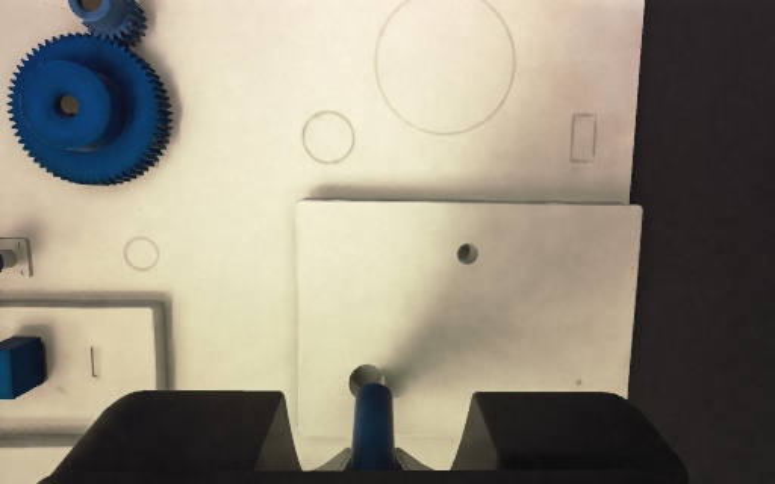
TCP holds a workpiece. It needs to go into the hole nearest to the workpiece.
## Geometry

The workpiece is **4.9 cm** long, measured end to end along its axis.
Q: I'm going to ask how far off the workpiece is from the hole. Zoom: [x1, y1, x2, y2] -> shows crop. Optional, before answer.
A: [290, 320, 450, 480]
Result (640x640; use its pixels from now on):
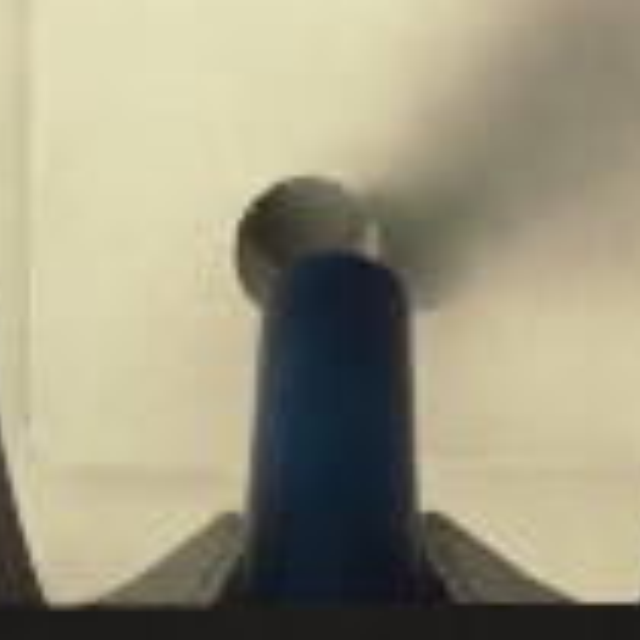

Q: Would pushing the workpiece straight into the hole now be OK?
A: No. Swing the workpiece's back end 14° toward the viewer, pivoting on its leading end. Shift the workpiece 3.5 mm to the left and 3.8 mm toward the viewer. Then push it straight in.
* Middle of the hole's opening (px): (304, 251)
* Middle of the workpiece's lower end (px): (335, 308)
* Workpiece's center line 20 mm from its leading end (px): (333, 454)
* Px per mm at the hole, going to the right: 9.1
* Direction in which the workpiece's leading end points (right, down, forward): [-0.02, -0.33, 0.94]
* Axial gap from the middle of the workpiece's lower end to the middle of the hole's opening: 5.3 mm
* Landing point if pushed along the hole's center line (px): (335, 284)
